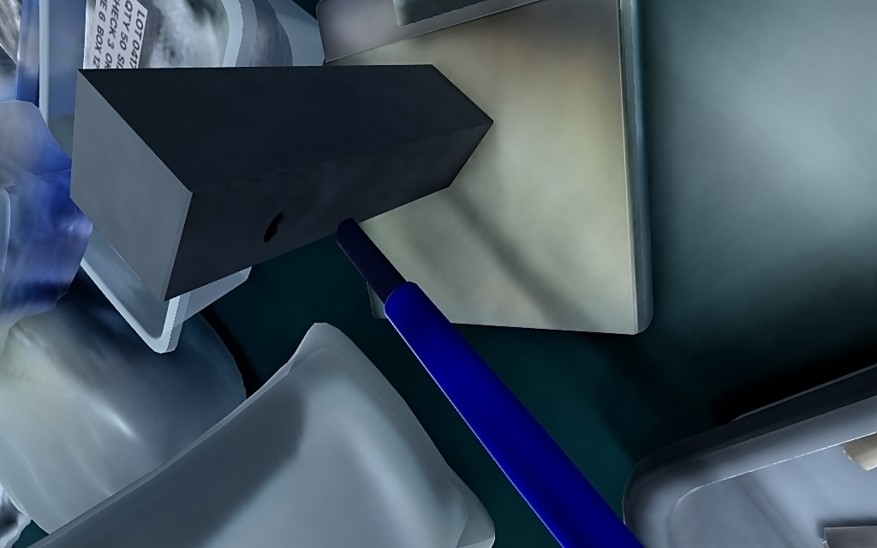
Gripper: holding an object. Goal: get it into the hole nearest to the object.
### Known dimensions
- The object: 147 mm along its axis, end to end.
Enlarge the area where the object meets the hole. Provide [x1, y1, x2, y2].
[240, 110, 470, 340]
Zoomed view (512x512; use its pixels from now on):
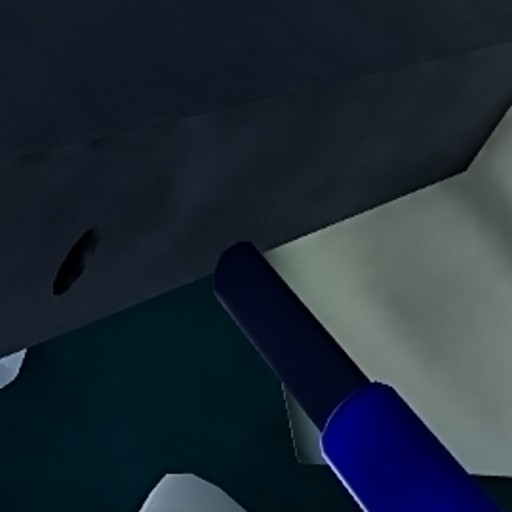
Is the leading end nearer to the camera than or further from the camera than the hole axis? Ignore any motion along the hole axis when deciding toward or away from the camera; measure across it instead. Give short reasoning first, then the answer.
Leading end at [220, 253], hole at [76, 261]
Gap along the axis ≈ 6.8 mm
Pushed straight in, it lands at [172, 204]
Its miss has a component of 21.3 px further from the camera
Scale that way ≈ 4.8 px/mm
Offset = 21.3 / 4.8 = 4.4 mm
Answer: further
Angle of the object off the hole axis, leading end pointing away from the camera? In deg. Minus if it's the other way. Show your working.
If it were straight, the object would be seen about 69° from end-on
It's seen about 63° from end-on
Its back end leans 69 - 63 = 6° nearer to the camera, so its leading end points further from the camera
Answer: 6
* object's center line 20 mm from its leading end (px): [349, 413]
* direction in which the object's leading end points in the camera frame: [-0.63, -0.73, 0.26]
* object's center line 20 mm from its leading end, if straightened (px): [367, 404]
